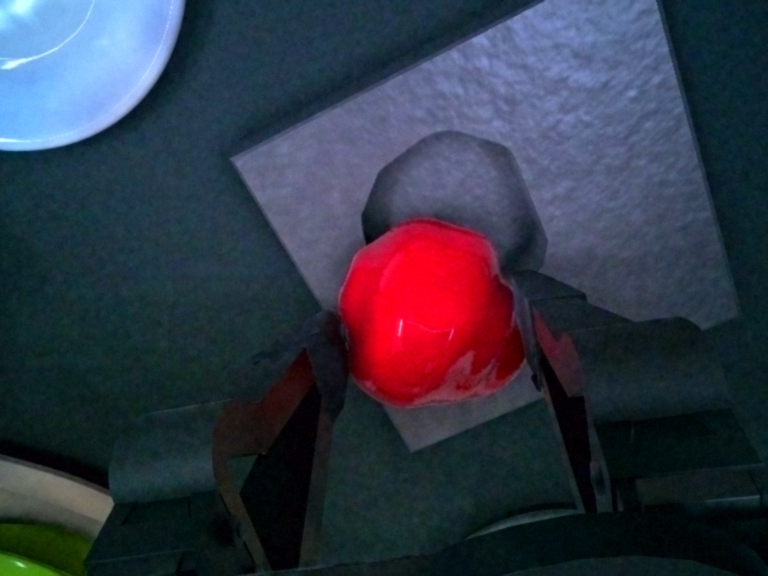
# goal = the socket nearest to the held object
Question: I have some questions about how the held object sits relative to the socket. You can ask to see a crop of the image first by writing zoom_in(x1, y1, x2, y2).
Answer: zoom_in(260, 80, 700, 520)
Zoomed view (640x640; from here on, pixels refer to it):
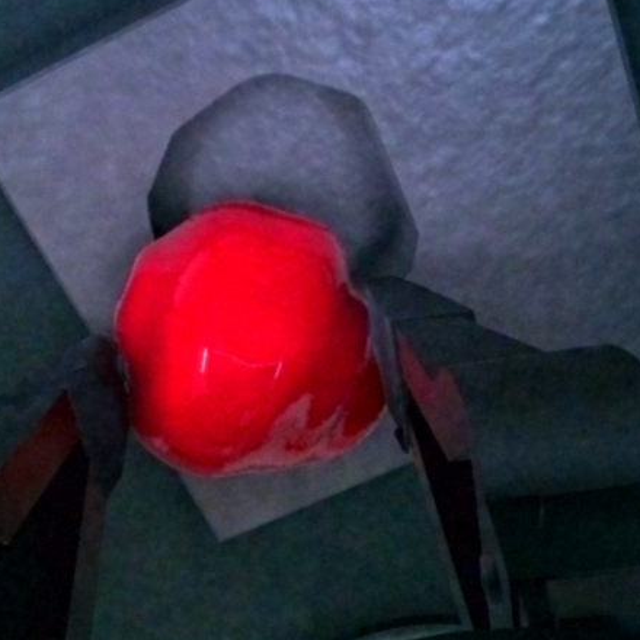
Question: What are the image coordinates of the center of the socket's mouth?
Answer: (283,220)
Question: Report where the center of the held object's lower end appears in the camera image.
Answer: (253,338)
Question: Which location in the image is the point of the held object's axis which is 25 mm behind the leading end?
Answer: (252,412)
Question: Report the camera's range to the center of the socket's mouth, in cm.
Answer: 18.6 cm
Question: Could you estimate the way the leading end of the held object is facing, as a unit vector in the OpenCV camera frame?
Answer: [0.07, -0.46, 0.89]
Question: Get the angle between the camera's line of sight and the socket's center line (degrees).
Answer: 24 degrees
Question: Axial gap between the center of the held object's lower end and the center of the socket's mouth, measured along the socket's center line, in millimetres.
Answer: 14 mm
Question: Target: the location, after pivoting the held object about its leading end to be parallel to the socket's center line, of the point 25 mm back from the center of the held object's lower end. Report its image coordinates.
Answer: (273,413)
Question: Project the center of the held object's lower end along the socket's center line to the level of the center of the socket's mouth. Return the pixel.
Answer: (244,304)
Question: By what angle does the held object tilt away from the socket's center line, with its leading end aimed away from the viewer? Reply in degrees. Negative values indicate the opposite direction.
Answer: 3
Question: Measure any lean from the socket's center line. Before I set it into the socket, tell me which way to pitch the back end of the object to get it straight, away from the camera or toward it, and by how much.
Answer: Away from the camera by 3°
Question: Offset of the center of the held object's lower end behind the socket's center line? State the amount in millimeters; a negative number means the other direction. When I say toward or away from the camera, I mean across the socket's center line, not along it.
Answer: 15
